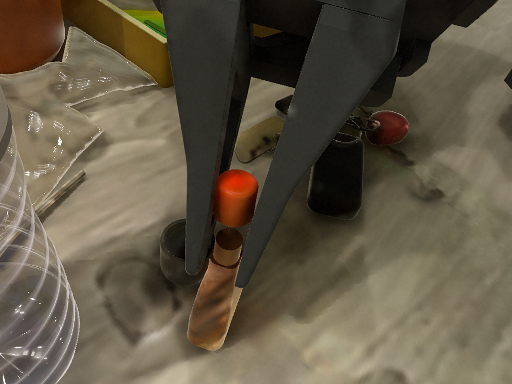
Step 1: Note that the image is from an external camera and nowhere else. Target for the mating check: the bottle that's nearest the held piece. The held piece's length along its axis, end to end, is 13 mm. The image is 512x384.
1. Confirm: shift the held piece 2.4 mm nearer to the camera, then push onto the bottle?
No. That move goes the wrong way. Tilt the held piece's back end 3.5 deg nearer to the camera, pivoting on its lower end. Shift the held piece 2.4 mm further from the camera. Then slide it straight on.

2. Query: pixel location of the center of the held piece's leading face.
(232, 213)

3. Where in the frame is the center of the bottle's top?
(229, 238)

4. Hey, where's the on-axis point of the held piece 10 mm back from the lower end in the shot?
(236, 189)

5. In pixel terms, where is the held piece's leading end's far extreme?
(235, 199)

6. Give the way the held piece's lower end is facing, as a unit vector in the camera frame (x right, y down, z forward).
[-0.15, 0.72, 0.68]

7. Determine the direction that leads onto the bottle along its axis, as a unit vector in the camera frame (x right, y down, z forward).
[-0.16, 0.67, 0.72]

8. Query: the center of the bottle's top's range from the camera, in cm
13.6 cm

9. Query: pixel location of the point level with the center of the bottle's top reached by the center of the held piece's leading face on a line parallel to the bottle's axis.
(227, 244)

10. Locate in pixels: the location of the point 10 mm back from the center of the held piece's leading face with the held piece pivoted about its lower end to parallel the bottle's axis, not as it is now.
(236, 191)
